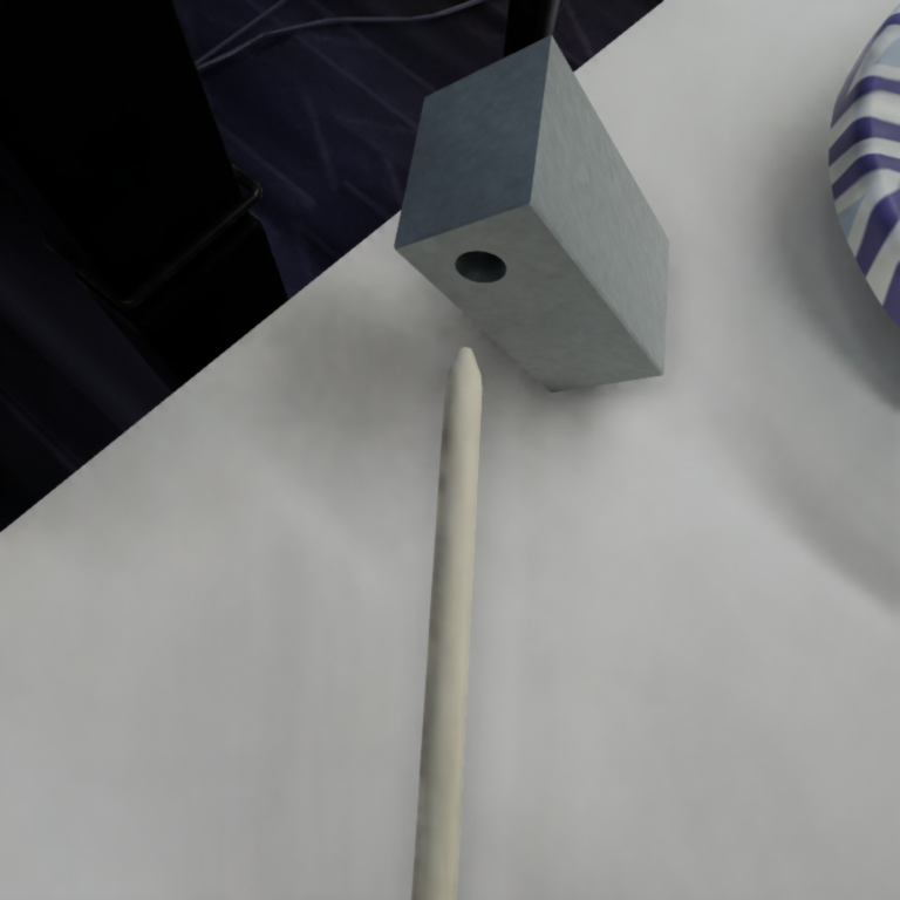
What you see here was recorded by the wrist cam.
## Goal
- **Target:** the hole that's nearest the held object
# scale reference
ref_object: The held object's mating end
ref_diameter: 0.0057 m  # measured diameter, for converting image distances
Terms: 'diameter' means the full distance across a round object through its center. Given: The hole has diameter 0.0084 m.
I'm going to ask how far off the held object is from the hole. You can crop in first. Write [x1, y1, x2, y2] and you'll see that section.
[250, 170, 640, 560]
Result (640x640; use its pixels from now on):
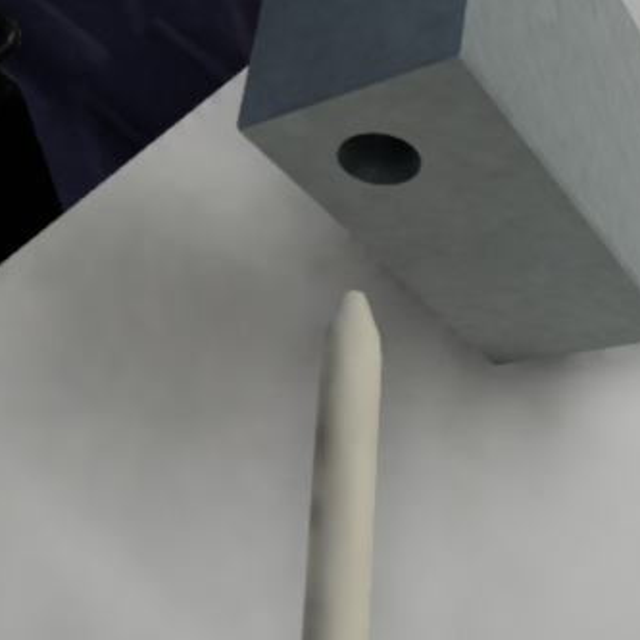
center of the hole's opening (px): [379, 159]
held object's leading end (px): [354, 294]
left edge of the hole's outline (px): [336, 153]
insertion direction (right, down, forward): [0.14, -0.93, 0.35]
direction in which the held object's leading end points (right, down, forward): [0.06, -0.97, 0.24]
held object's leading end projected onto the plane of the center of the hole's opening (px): [376, 148]

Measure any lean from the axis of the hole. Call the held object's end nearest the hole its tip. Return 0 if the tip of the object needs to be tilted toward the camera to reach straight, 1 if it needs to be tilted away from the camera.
1

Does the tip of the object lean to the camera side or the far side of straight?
It leans to the camera side, by 6°.

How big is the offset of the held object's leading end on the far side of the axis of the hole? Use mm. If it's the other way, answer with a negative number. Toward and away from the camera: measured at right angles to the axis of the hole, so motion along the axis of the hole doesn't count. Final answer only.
-1.9

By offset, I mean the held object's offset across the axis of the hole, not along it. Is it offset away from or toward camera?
Toward

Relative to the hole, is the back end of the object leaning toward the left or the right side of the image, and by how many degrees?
Toward the right side, 5 degrees

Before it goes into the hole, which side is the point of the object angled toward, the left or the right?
It's angled toward the left.
